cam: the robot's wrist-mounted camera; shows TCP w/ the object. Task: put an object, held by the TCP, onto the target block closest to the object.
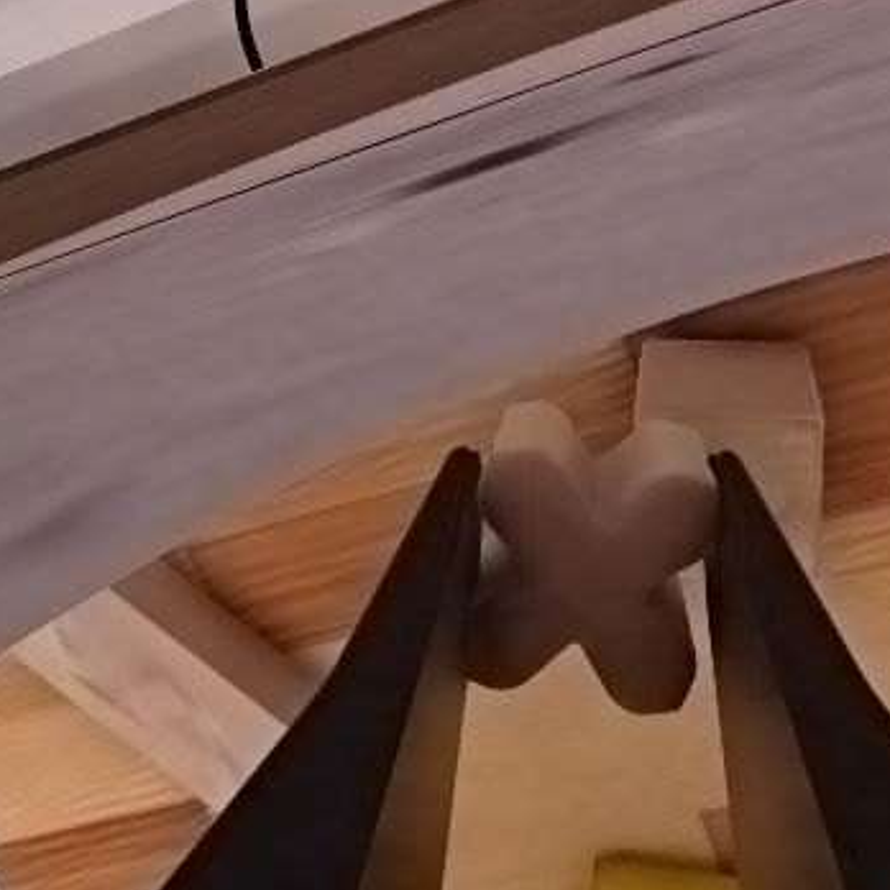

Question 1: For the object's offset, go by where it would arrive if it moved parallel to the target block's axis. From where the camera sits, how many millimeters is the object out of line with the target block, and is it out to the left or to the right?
20 mm, to the left
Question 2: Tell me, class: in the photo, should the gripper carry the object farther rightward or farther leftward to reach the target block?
It should carry it farther rightward.
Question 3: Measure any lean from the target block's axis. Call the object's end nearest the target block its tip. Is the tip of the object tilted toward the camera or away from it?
away
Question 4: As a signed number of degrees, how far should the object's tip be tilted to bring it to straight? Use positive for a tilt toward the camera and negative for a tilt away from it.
+15°
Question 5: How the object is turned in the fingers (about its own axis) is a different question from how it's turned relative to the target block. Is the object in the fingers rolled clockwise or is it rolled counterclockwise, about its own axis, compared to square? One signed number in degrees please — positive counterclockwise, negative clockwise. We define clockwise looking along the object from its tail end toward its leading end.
-8
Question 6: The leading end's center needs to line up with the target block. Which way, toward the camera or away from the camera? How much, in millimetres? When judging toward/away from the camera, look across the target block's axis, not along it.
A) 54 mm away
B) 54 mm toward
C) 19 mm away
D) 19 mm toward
C
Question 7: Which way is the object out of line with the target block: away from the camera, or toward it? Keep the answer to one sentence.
It is out of line toward the camera.
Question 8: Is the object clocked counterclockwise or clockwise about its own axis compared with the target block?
Clockwise
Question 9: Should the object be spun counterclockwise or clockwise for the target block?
Counterclockwise
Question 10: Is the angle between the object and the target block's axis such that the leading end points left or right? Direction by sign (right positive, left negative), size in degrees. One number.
-5
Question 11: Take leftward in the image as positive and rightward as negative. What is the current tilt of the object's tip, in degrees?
5°
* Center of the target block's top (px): (727, 500)
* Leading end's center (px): (588, 509)
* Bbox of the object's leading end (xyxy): [472, 393, 704, 626]
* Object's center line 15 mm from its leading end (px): (587, 551)
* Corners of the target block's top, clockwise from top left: (633, 411), (825, 417), (819, 588), (636, 578)
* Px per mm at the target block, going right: 6.3
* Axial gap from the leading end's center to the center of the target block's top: 35 mm
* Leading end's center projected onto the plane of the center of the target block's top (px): (610, 385)
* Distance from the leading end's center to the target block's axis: 27 mm
